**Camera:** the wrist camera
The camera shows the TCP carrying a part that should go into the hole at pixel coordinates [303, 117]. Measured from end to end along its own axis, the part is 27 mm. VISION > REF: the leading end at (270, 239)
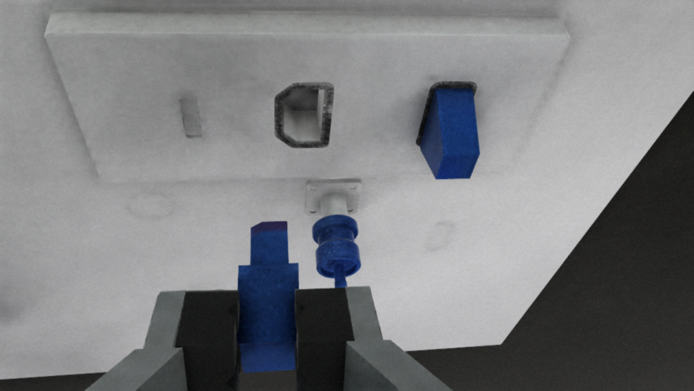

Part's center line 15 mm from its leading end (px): (271, 301)
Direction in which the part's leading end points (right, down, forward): [-0.09, -0.85, 0.52]
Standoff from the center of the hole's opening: 30.8 mm
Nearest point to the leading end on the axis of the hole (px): (312, 218)
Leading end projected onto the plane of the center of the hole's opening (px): (266, 139)
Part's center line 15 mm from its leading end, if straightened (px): (272, 298)
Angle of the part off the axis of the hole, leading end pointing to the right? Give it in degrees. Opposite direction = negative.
1
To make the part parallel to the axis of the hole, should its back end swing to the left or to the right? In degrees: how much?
1° right
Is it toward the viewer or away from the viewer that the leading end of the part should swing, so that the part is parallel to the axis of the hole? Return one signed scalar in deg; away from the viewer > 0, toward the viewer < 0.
5
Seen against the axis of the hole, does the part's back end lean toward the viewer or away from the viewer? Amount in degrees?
5° away
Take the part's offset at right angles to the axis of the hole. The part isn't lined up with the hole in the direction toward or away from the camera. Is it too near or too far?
Too far
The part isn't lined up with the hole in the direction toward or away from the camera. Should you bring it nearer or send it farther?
Nearer
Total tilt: 5°
